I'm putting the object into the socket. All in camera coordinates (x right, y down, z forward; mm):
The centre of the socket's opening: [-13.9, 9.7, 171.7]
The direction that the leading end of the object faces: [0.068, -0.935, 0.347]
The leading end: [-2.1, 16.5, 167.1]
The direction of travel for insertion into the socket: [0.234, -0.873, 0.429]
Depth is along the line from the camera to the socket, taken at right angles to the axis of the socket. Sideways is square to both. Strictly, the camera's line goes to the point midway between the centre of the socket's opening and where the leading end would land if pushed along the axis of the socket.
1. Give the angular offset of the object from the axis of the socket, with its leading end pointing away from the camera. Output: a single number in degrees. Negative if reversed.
-4

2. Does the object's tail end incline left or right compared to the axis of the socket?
right

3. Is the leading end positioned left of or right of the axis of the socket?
right
